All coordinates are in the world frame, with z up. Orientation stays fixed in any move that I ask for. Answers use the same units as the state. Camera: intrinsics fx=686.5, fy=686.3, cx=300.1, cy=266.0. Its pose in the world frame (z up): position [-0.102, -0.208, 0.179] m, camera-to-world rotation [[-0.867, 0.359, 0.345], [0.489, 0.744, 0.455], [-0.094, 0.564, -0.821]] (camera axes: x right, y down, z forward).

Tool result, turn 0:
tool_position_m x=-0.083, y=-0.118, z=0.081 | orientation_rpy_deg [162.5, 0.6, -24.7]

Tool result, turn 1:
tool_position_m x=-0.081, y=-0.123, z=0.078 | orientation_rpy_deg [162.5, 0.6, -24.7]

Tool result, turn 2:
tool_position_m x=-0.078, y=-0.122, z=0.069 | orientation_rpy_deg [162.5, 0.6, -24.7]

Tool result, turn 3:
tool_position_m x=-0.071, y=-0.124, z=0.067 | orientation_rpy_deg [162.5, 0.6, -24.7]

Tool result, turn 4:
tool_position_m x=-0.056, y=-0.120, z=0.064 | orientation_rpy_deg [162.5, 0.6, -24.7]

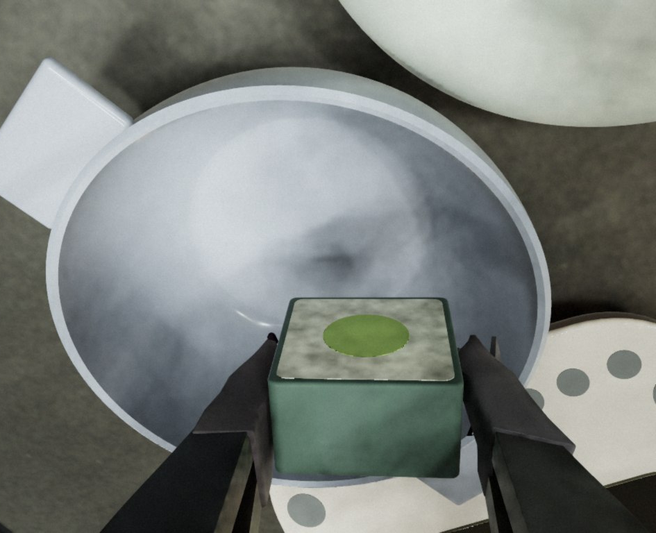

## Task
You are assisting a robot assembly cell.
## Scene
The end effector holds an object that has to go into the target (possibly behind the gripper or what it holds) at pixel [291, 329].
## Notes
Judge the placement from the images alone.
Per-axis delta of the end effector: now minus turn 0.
x=0.027, y=-0.002, z=-0.017

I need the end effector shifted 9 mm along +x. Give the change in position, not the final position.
x=0.009, y=0.000, z=0.000

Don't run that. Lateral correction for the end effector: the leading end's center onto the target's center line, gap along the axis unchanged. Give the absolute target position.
x=-0.039, y=-0.128, z=0.064
